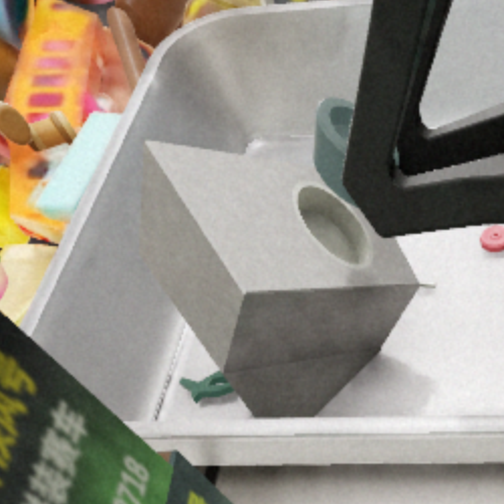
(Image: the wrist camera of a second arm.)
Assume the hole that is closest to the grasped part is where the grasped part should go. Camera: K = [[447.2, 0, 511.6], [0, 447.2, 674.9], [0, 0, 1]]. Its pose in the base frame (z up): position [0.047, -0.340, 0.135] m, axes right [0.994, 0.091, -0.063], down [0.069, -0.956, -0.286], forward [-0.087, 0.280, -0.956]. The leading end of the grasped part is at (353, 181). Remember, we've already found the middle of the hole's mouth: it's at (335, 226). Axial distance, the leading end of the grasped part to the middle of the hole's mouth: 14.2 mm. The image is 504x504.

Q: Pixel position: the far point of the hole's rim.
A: (344, 204)
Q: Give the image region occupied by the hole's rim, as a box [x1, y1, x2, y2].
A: [297, 186, 369, 264]
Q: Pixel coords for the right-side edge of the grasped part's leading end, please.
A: (390, 205)
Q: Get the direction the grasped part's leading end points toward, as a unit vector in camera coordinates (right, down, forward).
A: [-0.45, 0.24, 0.86]
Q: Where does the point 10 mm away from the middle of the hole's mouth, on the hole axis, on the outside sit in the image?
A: (347, 195)
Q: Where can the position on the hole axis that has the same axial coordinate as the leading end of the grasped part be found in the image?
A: (353, 181)
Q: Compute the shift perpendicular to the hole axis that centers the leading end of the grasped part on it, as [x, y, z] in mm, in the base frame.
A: [0.0, 0.0, 0.0]
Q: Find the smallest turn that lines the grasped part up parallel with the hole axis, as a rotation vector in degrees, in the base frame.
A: [1, 15, -1]
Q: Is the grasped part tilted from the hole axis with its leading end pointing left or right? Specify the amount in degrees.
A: Right, 15°
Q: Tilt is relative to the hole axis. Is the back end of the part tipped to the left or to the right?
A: left
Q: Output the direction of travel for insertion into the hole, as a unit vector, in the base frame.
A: [-0.71, 0.00, -0.71]
